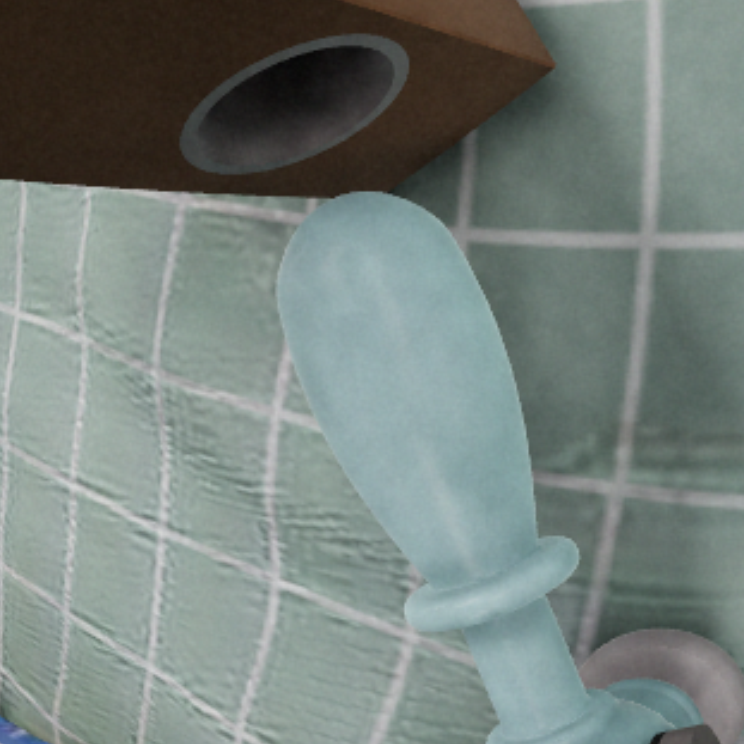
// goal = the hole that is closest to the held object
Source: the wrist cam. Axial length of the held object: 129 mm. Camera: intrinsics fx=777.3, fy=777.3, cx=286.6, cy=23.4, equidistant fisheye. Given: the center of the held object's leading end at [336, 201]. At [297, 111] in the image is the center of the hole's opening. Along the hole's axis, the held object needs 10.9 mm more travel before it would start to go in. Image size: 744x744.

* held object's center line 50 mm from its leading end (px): [451, 488]
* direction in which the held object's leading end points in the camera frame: [-0.32, -0.78, 0.53]
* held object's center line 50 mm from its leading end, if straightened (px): [456, 486]
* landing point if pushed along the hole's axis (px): [313, 145]

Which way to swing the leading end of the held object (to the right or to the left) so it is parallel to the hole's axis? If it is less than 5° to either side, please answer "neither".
neither

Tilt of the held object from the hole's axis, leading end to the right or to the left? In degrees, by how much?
right, 1°

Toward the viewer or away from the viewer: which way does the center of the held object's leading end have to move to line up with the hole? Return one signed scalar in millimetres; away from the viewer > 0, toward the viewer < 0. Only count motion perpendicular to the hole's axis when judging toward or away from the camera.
-15

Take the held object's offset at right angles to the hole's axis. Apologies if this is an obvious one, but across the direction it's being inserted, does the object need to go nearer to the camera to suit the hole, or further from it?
nearer

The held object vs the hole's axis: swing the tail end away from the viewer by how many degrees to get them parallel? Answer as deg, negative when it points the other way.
-1
